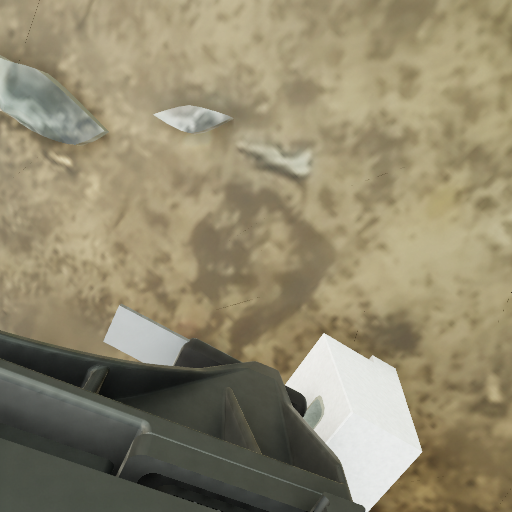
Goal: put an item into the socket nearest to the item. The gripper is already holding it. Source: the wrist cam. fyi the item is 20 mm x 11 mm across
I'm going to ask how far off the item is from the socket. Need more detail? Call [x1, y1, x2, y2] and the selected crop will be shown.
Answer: [130, 272, 370, 512]
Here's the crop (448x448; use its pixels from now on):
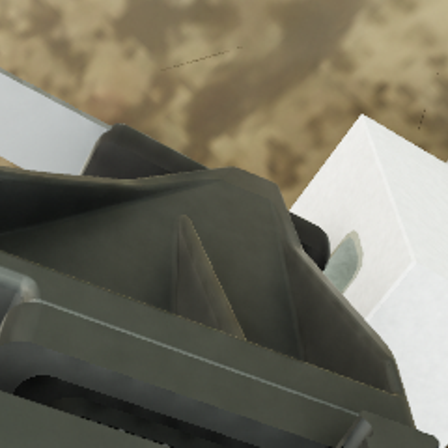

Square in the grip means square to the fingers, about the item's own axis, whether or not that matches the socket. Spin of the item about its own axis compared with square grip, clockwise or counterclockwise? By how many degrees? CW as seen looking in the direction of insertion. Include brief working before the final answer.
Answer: Across its leading end, its midline runs from (295,309) to (334,247)
Square in the fingers, that would run from (295,308) to (334,247)
So it's rolled about 1° counterclockwise
Final answer: Counterclockwise, 1 degree

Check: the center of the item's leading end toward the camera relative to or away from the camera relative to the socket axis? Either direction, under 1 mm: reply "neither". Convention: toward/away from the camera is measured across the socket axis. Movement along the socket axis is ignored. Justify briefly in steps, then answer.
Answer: Leading end at (314,278), socket at (327,284)
Gap along the axis ≈ 1.8 mm
Pushed straight in, it lands at (321,282)
Its miss has a component of 6.7 px away from the camera
Scale that way ≈ 2.07 px/mm
Offset = 6.7 / 2.07 = 3.2 mm
Final answer: Away

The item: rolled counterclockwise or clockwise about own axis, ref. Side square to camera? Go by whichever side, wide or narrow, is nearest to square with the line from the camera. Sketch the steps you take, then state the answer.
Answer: Across its leading end, its midline runs from (295,309) to (334,247)
Square to the camera, that would run from (297,319) to (331,239)
So it's rolled about 32° clockwise
Final answer: Clockwise

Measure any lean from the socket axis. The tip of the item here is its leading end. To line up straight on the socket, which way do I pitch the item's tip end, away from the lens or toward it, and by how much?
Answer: Away from the lens, 9°

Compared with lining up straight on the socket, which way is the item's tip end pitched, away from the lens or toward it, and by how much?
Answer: Toward the lens, 9°

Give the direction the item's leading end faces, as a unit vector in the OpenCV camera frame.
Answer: [0.88, 0.47, -0.01]

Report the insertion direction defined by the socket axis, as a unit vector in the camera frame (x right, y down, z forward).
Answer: [0.84, 0.52, 0.15]

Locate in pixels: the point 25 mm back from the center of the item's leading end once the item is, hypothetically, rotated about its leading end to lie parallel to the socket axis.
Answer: (217,225)

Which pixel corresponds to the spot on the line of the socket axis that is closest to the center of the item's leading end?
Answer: (321,280)
